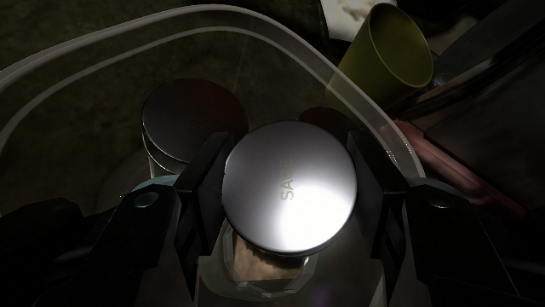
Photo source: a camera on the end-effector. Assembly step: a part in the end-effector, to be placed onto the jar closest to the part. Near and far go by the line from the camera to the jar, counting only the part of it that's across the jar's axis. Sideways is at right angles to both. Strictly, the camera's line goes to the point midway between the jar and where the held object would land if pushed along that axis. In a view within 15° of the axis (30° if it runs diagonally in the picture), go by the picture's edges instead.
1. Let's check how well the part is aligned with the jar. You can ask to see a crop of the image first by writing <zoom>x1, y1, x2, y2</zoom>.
<zoom>180, 57, 430, 307</zoom>
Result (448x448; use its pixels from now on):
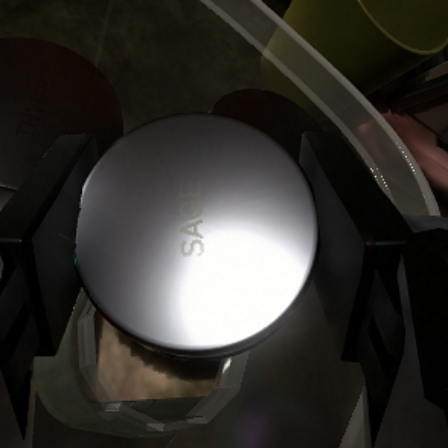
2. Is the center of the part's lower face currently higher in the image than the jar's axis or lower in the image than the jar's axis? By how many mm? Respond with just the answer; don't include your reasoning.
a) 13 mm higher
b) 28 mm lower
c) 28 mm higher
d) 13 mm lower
a
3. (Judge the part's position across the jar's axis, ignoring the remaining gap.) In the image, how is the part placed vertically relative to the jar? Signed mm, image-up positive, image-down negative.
+13 mm
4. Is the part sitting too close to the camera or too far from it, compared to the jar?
Too far
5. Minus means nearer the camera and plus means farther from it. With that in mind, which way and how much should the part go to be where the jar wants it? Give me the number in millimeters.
-7 mm
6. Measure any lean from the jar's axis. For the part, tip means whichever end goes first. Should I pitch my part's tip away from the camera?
No.
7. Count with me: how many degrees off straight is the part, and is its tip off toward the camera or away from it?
26 degrees, away from the camera.
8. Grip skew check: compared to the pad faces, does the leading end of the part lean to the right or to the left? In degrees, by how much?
Right, 3°
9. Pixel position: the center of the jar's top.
(172, 329)
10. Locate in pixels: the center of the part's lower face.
(196, 240)
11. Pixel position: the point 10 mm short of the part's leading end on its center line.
(192, 225)
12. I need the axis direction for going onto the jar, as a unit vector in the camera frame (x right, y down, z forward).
[-0.35, 0.44, 0.83]
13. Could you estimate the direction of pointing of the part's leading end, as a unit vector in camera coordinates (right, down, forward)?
[0.13, 0.40, 0.91]
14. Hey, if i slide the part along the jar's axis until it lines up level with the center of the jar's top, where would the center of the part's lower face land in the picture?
(169, 261)
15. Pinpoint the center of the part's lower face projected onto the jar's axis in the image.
(202, 317)
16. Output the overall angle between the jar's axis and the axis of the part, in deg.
28°
